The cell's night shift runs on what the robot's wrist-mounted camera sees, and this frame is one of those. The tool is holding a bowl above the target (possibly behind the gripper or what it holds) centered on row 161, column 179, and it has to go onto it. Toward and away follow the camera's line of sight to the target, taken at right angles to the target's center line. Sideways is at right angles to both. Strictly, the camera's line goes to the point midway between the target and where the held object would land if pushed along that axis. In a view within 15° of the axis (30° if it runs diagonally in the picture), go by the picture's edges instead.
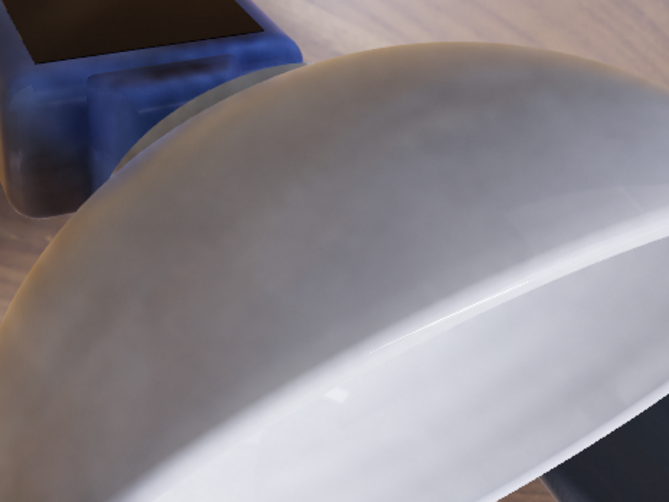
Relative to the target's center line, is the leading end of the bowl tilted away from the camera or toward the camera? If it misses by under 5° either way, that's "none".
toward

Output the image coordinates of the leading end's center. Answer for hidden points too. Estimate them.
[236, 164]

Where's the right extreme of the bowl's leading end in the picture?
[364, 91]

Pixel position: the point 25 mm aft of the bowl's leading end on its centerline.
[297, 274]

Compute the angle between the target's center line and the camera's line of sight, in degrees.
38

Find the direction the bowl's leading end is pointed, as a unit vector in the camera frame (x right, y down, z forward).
[-0.40, -0.76, 0.52]

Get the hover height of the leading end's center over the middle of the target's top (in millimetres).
10.5

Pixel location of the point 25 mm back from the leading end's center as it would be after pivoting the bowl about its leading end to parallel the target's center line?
[293, 241]

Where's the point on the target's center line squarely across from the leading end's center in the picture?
[198, 189]

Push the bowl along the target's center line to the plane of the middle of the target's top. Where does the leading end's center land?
[215, 137]
